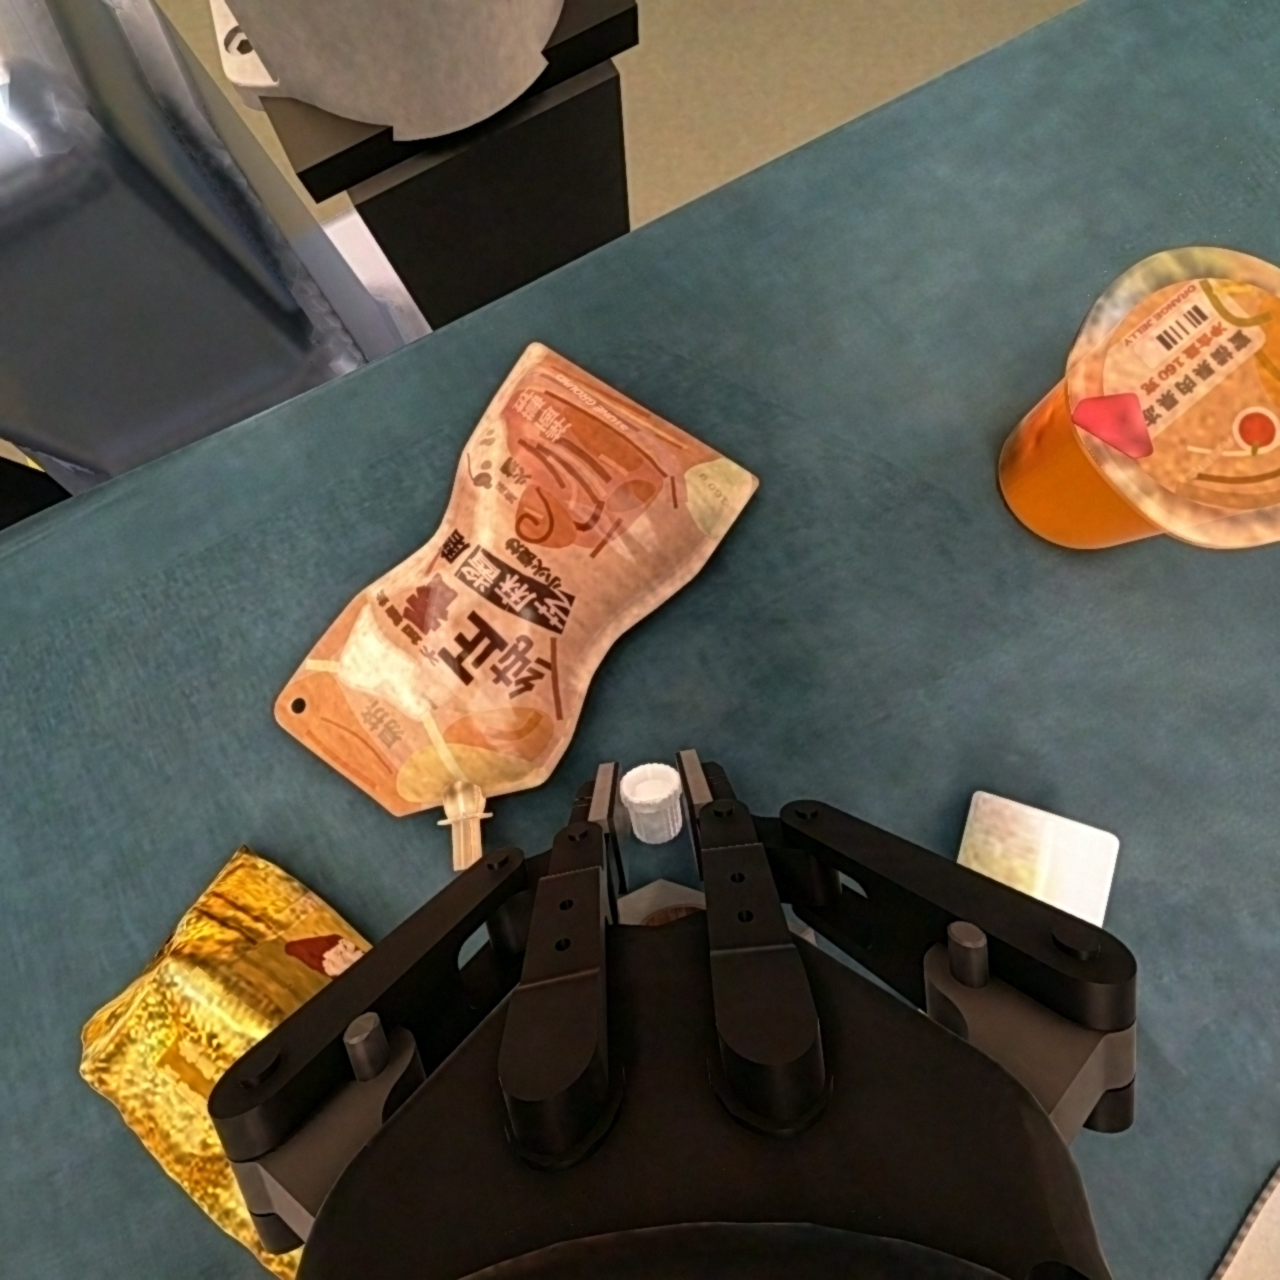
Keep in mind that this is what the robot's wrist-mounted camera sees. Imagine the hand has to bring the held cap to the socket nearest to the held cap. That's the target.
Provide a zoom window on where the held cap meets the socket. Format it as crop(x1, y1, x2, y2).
crop(540, 710, 830, 1000)
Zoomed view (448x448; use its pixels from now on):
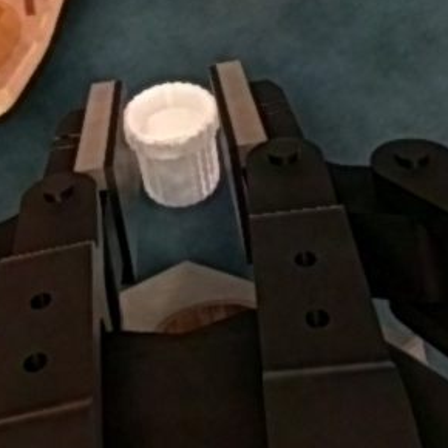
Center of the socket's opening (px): (212, 329)
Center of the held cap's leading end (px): (182, 179)
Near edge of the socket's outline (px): (217, 356)
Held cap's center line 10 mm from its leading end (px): (174, 140)
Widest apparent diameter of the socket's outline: 107 px
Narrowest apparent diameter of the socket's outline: 51 px
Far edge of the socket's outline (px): (207, 306)
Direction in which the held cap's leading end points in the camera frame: [0.16, 0.92, 0.35]
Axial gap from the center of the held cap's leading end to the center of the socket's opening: 28 mm
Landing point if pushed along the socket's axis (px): (208, 322)
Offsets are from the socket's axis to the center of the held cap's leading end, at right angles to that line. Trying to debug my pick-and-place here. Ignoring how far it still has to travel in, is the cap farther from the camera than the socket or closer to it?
Farther
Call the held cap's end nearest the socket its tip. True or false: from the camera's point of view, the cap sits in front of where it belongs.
False
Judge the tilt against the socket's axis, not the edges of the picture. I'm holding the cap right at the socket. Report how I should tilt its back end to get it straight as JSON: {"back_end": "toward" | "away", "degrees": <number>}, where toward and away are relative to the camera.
{"back_end": "away", "degrees": 27}
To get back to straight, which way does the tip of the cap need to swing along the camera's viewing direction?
Toward the camera
